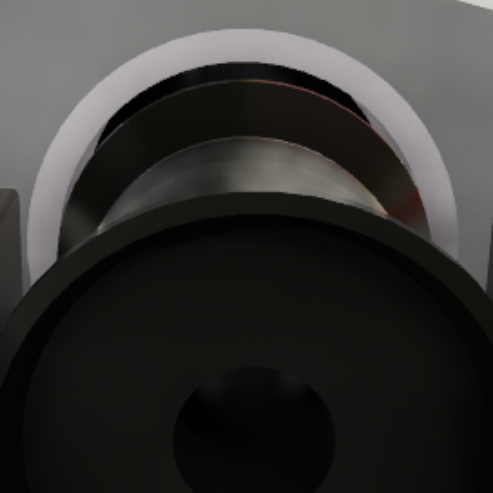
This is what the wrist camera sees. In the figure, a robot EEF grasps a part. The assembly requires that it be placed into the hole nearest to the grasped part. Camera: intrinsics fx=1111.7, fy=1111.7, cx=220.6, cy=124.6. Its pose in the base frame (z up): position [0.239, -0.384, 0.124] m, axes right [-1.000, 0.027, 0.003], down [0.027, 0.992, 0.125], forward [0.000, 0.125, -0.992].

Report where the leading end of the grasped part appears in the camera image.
(244, 261)
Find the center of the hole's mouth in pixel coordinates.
(242, 245)
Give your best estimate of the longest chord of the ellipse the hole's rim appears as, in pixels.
367 px
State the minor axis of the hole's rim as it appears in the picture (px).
357 px
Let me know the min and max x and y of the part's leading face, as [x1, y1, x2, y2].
[59, 79, 429, 432]
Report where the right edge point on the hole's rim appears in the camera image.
(426, 244)
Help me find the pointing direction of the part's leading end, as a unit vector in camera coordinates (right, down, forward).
[0.00, -0.21, 0.98]
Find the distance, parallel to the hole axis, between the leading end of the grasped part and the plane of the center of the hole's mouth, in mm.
Hard to tell from nearly end-on: about 0 to 8 mm. A look from the side would settle it.
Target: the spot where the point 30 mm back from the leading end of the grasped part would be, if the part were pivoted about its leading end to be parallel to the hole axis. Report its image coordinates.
(256, 392)
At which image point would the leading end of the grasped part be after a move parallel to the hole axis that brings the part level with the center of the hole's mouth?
(243, 253)
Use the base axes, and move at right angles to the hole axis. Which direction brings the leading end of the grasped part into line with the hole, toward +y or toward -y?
-y
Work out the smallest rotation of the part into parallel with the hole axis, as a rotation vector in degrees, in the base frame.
[5, 0, 0]
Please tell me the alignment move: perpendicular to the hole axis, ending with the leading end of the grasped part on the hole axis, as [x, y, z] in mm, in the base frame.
[0.0, -0.8, 0.0]
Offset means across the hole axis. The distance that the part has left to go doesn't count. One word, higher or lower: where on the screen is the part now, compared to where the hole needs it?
lower
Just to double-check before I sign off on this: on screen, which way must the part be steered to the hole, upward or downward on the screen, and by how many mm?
Upward, 1 mm
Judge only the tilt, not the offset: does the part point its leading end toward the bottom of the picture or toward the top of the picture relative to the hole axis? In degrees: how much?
up, 4.8 degrees
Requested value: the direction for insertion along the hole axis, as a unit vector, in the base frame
[0.00, 0.00, -1.00]
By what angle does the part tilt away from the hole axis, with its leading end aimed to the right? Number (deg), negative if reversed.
0.3
